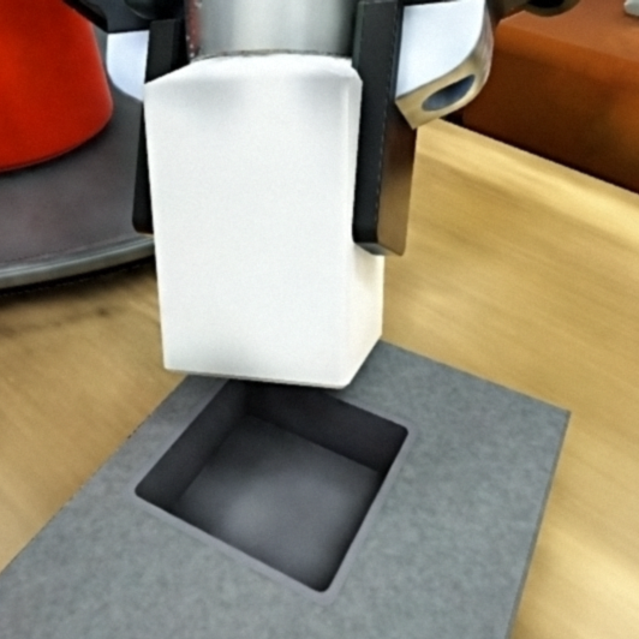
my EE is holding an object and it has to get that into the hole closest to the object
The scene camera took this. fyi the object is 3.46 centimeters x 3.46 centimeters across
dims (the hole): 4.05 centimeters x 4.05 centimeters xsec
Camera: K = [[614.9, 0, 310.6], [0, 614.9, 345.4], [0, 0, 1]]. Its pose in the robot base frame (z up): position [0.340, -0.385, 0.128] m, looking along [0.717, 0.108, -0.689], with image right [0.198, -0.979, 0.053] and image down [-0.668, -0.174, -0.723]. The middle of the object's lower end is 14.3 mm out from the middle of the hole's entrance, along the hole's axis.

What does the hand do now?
Tilt the object's tail end 2.6° right and 26.8° closer to the camera, pivoting on its bottom. Roll it 10.5° clockwise, as seen from its tail end. Shift the object 15 mm closer to the camera. Then slide it straight in.

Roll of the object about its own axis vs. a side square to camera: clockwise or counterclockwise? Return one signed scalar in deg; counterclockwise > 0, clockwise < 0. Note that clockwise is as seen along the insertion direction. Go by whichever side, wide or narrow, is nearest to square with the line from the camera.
-19.1

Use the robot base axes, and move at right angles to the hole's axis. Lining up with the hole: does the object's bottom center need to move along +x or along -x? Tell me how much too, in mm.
-x, 15 mm

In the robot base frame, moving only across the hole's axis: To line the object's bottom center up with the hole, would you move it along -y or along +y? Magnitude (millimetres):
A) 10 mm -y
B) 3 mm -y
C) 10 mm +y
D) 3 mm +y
B

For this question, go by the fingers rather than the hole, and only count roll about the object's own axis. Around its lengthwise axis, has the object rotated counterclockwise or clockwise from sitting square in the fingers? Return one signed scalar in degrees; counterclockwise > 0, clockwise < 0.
5.6

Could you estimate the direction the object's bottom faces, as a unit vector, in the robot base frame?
[-0.43, -0.14, -0.89]

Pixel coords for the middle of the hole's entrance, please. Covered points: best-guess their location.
[279, 459]

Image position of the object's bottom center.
[282, 353]

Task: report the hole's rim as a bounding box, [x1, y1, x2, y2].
[130, 360, 410, 595]

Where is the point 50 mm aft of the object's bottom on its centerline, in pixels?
[277, 83]

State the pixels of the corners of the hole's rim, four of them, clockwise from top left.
[245, 360], [410, 429], [324, 595], [130, 492]

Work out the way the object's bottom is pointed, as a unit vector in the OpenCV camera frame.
[0.00, 0.96, 0.29]

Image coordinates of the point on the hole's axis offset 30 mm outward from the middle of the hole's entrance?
[282, 350]

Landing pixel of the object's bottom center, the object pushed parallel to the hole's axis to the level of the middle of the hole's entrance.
[280, 400]

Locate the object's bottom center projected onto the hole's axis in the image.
[280, 412]
